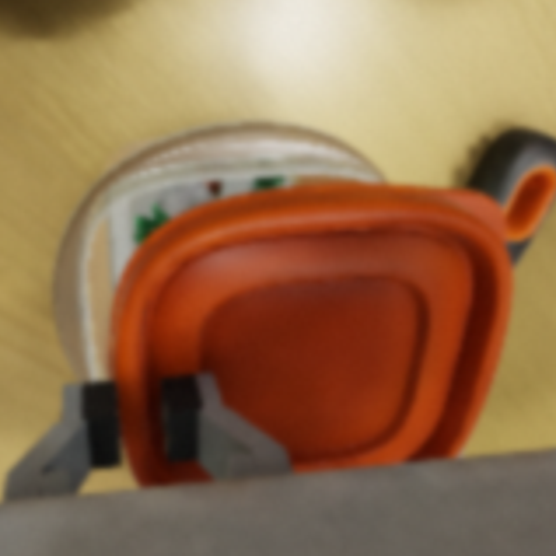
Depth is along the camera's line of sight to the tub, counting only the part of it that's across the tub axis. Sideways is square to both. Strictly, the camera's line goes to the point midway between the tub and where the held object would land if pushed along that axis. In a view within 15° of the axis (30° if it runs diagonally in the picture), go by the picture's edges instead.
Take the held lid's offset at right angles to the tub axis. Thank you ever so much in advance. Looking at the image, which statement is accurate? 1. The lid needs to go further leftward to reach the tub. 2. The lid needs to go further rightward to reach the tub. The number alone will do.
1
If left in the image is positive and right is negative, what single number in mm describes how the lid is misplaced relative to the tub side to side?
-13 mm
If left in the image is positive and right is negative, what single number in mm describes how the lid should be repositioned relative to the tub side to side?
+13 mm
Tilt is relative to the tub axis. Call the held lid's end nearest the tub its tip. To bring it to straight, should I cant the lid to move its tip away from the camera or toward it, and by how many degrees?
Tip toward the camera, 4°
